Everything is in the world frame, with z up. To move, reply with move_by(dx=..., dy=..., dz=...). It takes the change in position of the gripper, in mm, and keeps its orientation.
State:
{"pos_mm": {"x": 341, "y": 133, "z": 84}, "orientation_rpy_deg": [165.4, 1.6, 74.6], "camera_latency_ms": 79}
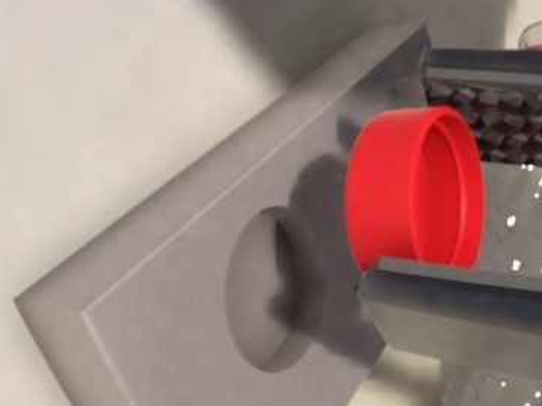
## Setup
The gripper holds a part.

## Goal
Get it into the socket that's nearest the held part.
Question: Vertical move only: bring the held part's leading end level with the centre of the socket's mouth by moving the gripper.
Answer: move_by(dx=0, dy=0, dz=-23)
